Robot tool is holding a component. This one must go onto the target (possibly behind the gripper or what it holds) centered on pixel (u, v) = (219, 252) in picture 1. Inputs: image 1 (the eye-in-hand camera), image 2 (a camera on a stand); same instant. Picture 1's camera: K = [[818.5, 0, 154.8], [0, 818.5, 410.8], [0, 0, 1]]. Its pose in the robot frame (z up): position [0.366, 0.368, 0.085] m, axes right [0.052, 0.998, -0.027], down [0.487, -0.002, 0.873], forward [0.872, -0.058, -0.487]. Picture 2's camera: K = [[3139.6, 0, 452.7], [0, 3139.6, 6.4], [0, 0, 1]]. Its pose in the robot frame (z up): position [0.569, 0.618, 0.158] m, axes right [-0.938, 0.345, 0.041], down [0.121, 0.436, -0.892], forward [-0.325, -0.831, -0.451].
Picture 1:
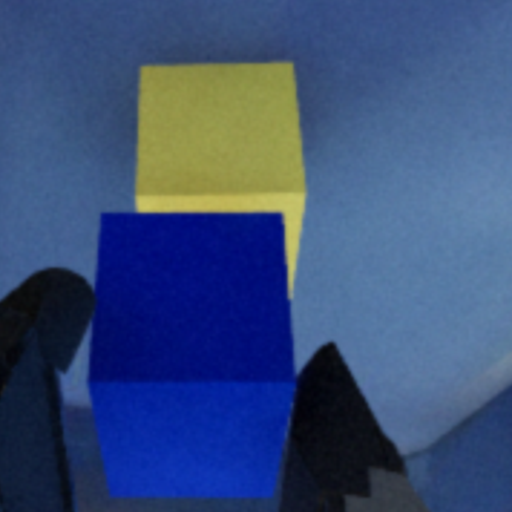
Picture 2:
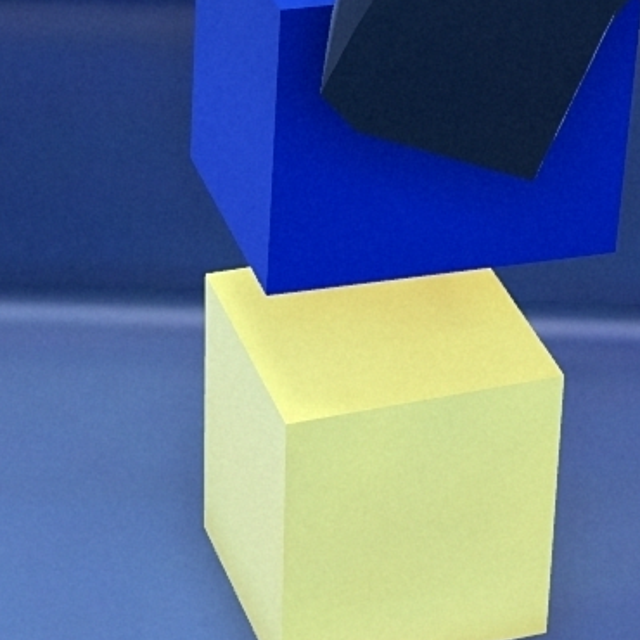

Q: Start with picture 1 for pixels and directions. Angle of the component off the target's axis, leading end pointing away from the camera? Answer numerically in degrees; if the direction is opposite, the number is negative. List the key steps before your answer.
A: If it were straight, the component would be seen about 52° from end-on
It's seen about 51° from end-on
Its tail end leans 52 - 51 = 1° towards the camera, so its leading end points away from the camera
So: 1
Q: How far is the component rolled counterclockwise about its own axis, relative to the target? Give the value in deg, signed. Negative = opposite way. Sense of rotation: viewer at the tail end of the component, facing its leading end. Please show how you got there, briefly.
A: Across its leading end, its midline runs from (110, 288) to (273, 288)
Matched to the target, that would run from (110, 289) to (273, 287)
So it's rolled about 1° clockwise
So: -1
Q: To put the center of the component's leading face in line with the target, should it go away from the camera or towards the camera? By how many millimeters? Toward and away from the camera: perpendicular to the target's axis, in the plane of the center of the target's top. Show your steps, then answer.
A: Picture 1: leading end at (191, 288), target at (219, 252)
Picture 2: leading end at (399, 204), target at (380, 322)
Let g be the gap along the axis, d the offset away from picture 1's camera, and s the offset to the right in picture 1
s ≈ -4.8 mm
In picture 1 it looks 5.7 mm out along the axis: 0.77 g + 0.64 d + 0.01 s = 5.7
In picture 2 it looks 1.4 mm across the axis (right is positive): -0.94 d + 0.35 s = 1.4
Solving: g = 10.2 mm, d = -3.3 mm
So: Away, 3.3 mm
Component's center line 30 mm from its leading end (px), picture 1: (191, 446)
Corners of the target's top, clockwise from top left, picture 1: (135, 196), (307, 193), (291, 300), (146, 302)
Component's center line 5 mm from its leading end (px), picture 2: (402, 159)
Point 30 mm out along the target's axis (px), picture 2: (390, 54)
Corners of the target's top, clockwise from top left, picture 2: (202, 273), (466, 232), (566, 374), (284, 423)
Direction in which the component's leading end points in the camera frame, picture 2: [-0.07, 0.89, 0.44]
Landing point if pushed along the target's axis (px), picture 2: (395, 293)
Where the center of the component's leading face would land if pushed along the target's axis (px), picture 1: (191, 240)
